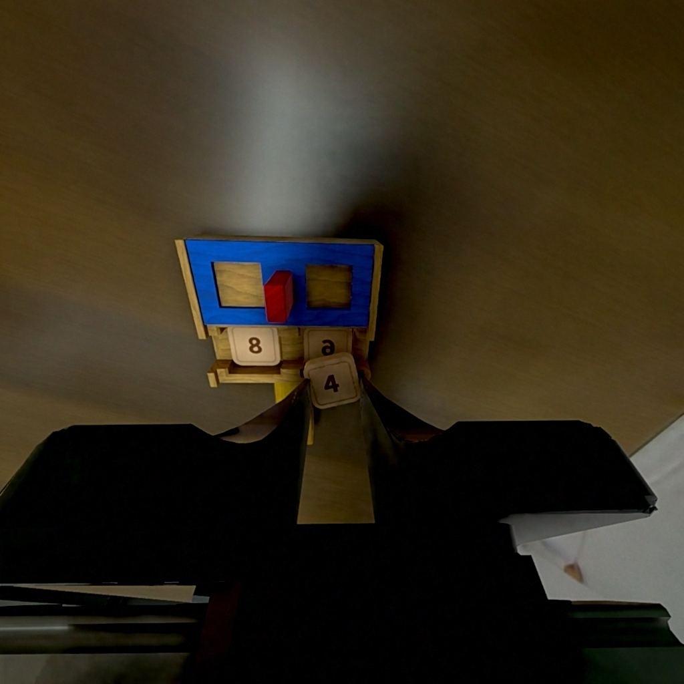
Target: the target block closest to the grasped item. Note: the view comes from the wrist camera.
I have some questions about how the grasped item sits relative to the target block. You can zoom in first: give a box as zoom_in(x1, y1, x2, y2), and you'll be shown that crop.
zoom_in(270, 310, 400, 440)
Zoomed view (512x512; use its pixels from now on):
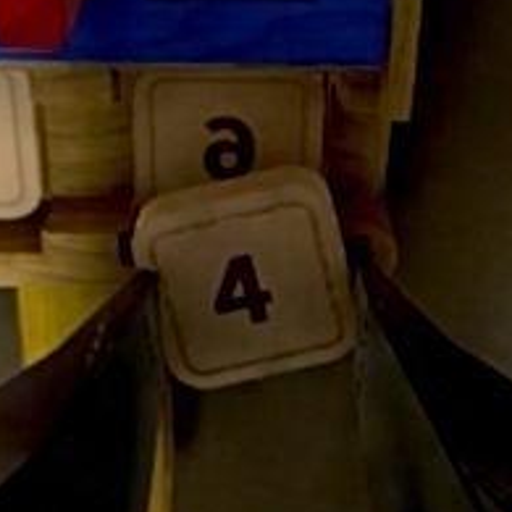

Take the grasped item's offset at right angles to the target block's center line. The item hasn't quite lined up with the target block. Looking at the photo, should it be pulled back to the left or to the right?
It should be pulled back to the left.

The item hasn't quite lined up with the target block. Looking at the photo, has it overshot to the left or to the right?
It has overshot to the right.

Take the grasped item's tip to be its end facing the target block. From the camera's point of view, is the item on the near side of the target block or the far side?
The far side.

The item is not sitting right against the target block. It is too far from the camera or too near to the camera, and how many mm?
Too far from the camera, by 14.0 mm.

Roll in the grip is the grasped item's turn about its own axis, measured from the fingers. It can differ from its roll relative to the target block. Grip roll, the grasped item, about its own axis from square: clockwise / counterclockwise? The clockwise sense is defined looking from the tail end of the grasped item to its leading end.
counterclockwise

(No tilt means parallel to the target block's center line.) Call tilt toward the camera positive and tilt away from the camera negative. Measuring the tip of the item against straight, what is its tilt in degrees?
-10°

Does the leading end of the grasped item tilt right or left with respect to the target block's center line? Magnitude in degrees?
right, 1°

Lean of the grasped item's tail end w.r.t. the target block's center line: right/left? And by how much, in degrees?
left, 1°

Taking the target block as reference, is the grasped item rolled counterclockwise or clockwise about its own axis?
counterclockwise

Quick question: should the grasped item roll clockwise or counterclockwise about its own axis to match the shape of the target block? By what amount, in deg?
clockwise, 15°
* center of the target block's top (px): x=227, y=148
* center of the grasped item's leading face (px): x=248, y=266
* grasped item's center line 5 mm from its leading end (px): x=248, y=282
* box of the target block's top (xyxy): [127, 59, 328, 229]
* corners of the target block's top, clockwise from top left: x=127, y=59, x=328, y=61, x=319, y=229, x=134, y=228
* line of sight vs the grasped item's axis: 26°
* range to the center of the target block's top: 15.5 cm
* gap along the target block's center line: 10.1 mm
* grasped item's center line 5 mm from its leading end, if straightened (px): x=248, y=287
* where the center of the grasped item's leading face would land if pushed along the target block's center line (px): x=247, y=227
